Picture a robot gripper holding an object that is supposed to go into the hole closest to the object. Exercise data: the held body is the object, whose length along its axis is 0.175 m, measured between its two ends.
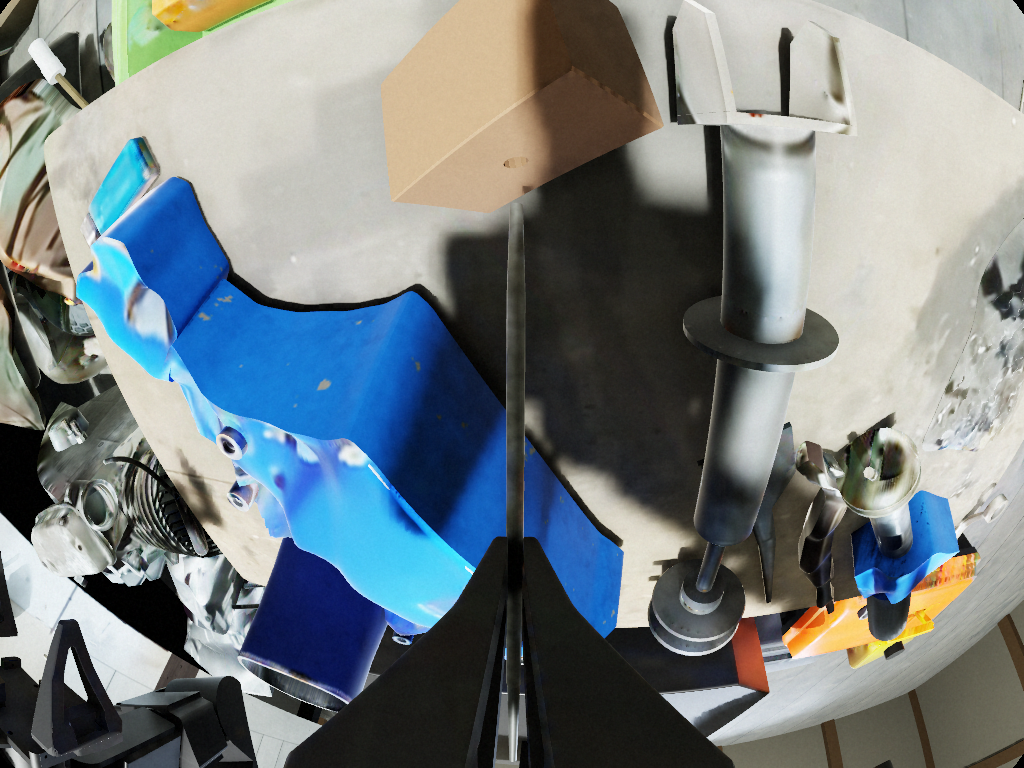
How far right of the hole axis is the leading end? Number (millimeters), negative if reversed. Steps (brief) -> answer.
Leading end at (516, 204), hole at (515, 162)
Gap along the axis ≈ 11.2 mm
Pushed straight in, it lands at (508, 162)
Its miss has a component of 7.8 px left
Scale that way ≈ 4.22 px/mm
Offset = 7.8 / 4.22 = 1.8 mm
So: -1.8
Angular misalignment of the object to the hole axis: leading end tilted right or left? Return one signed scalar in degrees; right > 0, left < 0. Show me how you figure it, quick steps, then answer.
Leading end at (516, 204)
50 mm back along its center line: (515, 421)
If it were straight, that would be at (555, 420)
The difference has a component of 40.0 px left
At about 4.43 px/mm, that's 40.0 / 4.43 = 9.0 mm
Its rear end leans asin(9.0 / 50) = 10° that way, so its leading end points right
So: 10
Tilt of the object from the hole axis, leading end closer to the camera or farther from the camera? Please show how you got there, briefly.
If it were straight, the object would be seen about 69° from end-on
It's seen about 73° from end-on
Its rear end leans 73 - 69 = 4° farther from the camera, so its leading end points closer to the camera
So: closer
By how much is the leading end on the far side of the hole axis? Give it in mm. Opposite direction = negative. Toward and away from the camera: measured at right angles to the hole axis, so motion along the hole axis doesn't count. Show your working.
Leading end at (516, 204), hole at (515, 162)
Gap along the axis ≈ 11.2 mm
Pushed straight in, it lands at (508, 162)
Its miss has a component of 1.0 px closer to the camera
Scale that way ≈ 1.82 px/mm
Offset = 1.0 / 1.82 = 0.5 mm
So: -0.5
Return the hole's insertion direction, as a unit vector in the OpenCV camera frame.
[-0.17, -0.98, -0.03]
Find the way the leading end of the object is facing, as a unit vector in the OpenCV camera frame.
[0.00, -0.99, -0.11]
